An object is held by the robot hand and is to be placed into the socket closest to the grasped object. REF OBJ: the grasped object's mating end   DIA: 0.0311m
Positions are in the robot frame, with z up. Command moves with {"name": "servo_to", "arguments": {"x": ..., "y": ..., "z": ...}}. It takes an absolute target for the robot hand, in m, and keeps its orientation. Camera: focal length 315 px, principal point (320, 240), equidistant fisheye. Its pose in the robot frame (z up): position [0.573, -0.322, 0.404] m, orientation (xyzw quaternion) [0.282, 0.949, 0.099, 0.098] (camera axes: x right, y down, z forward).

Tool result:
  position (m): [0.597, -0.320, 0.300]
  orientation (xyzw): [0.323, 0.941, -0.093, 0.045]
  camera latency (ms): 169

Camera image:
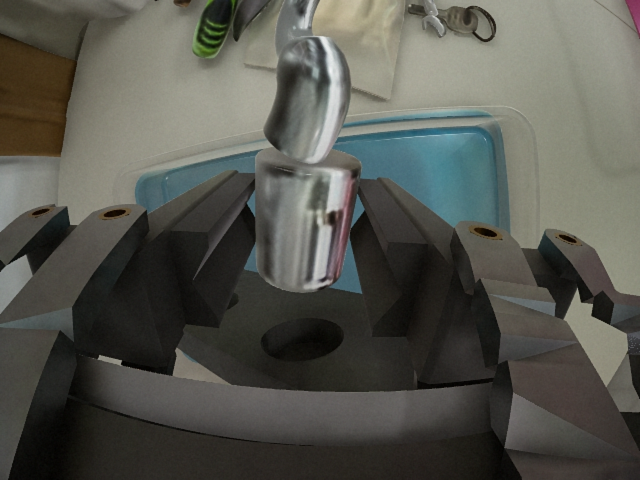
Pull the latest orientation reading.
[0.323, 0.941, -0.093, 0.045]
